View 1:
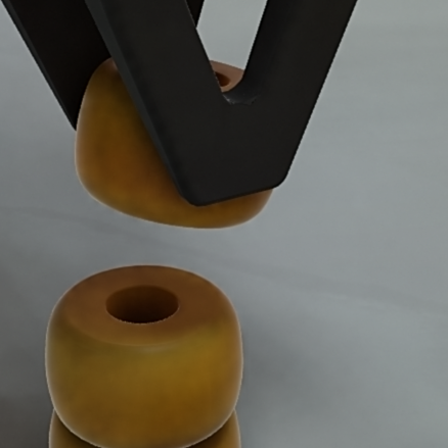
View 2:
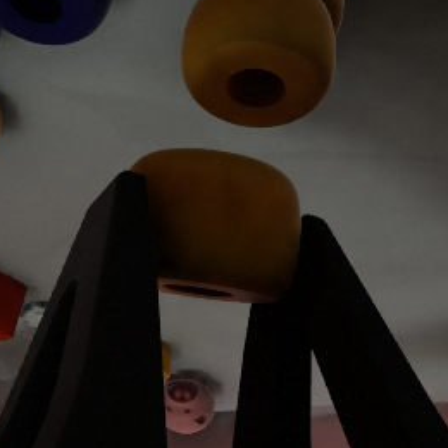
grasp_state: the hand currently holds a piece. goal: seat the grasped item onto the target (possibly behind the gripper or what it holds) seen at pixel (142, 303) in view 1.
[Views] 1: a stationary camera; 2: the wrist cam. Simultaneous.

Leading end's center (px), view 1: [168, 201]
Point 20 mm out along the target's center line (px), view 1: [137, 181]
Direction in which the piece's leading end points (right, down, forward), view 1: [-0.16, 0.93, 0.34]
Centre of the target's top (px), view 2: [255, 89]
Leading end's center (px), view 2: [214, 172]
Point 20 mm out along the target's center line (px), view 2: [248, 184]
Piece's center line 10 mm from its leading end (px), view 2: [205, 234]
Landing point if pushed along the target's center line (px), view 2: [224, 84]
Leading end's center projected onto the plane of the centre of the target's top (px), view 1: [171, 316]
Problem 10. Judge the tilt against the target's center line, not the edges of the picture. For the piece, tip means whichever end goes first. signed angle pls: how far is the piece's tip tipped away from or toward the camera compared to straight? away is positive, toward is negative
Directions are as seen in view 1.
-12°
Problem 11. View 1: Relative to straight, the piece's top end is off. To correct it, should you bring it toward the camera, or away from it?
toward
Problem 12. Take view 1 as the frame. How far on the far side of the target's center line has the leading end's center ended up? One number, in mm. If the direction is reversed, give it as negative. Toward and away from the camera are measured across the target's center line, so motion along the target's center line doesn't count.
-4
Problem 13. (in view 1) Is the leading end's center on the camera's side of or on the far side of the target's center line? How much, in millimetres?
4 mm to the camera's side
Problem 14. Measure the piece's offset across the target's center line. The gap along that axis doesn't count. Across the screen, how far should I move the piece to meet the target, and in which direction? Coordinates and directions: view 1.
4 mm to the left
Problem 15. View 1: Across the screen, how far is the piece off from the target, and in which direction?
4 mm to the right
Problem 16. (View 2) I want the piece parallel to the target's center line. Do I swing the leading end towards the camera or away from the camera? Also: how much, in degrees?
17° away
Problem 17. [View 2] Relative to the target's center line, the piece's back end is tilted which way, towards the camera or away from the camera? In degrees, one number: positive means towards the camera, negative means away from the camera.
-17
